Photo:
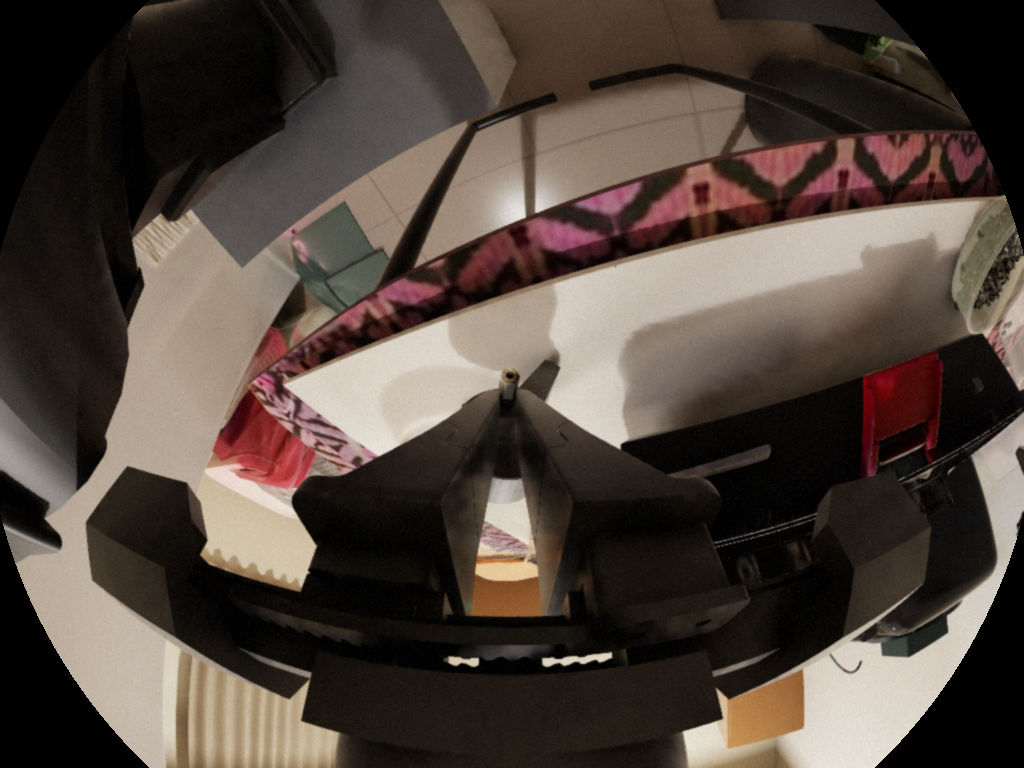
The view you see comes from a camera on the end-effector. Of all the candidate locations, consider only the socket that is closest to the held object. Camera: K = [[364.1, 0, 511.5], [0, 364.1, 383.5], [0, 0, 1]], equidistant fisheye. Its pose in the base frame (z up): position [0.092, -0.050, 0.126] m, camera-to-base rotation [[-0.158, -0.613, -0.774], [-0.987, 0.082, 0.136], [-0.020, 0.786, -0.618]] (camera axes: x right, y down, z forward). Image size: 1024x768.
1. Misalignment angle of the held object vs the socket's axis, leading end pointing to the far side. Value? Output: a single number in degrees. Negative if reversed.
9
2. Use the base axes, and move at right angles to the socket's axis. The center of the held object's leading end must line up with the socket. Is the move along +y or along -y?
-y
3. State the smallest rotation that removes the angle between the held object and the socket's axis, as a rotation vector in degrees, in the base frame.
[3, 8, -3]
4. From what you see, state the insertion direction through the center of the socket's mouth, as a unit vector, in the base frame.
[-0.96, 0.29, 0.00]
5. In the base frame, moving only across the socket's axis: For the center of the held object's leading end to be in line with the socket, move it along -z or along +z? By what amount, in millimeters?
6 mm +z
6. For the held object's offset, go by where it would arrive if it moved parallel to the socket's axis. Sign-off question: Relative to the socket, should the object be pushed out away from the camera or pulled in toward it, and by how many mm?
In toward the camera, 6 mm
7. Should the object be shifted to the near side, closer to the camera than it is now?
Yes
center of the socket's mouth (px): (507, 430)
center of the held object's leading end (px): (505, 407)
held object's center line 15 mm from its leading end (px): (508, 387)
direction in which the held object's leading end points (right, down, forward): [-0.08, 0.49, 0.87]
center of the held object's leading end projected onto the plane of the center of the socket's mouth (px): (503, 415)
